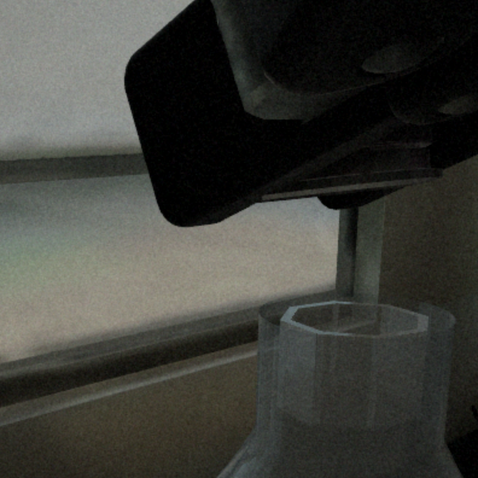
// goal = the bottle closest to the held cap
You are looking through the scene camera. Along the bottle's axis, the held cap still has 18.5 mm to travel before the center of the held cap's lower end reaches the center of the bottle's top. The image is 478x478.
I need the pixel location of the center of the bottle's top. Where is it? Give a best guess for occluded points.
(355, 318)
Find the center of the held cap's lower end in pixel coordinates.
(328, 194)
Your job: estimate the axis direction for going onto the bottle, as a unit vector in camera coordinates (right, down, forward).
[-0.01, 0.96, 0.29]
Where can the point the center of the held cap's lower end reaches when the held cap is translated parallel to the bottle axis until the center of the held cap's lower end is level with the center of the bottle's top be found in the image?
(321, 337)
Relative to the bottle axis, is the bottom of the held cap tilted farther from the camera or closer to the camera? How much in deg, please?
7° closer
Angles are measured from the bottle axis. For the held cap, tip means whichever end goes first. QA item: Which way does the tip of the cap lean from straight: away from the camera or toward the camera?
The tip leans 7° toward the camera.
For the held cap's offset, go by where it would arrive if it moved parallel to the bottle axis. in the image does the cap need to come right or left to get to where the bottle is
right
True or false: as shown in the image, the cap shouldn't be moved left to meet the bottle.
True
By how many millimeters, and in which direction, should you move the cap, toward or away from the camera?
11 mm away from the camera
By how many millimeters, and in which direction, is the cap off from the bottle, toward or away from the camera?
11 mm toward the camera
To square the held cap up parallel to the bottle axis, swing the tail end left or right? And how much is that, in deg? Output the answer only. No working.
8° right
